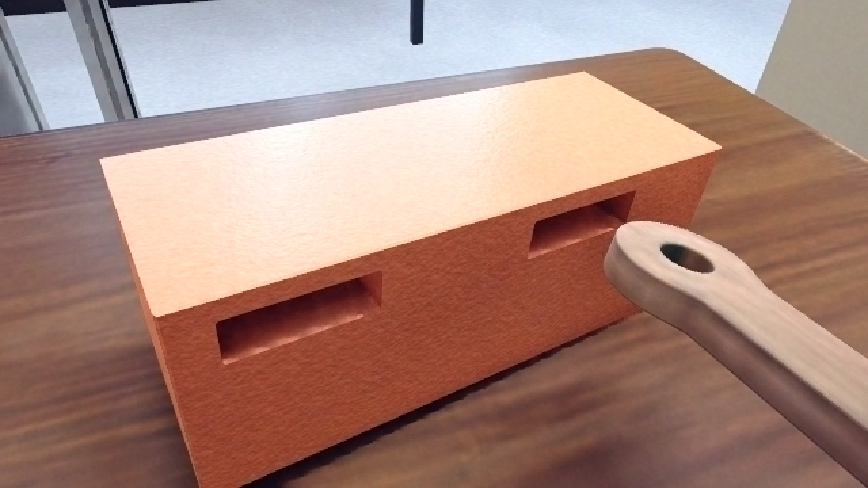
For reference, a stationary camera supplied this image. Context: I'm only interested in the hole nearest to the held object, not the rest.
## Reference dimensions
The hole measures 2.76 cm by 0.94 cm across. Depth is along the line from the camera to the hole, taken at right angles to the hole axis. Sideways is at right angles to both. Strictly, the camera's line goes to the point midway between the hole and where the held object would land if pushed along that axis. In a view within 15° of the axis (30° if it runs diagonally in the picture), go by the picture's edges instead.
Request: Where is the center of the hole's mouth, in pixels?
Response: (583,223)

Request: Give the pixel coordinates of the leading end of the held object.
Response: (630,235)

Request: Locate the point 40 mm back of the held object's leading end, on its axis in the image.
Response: (817,380)

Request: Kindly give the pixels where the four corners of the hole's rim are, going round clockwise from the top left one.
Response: (535,221), (636,189), (624,225), (526,259)

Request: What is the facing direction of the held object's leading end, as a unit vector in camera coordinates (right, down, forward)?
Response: [-0.45, -0.53, 0.72]

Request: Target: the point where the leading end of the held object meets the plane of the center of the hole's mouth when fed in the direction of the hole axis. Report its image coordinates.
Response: (593,207)

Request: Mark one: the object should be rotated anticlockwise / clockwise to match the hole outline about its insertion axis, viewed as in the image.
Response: anticlockwise

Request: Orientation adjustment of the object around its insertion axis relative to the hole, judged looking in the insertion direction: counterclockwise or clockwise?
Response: counterclockwise

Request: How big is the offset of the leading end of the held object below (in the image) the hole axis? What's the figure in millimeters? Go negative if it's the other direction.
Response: -4

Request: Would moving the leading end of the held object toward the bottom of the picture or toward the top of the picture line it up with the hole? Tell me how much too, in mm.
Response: Down, 4 mm

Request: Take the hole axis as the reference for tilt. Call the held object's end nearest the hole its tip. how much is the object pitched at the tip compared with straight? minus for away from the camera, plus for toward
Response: -5.6°

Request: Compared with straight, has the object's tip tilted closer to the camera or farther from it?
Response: Farther from the camera.
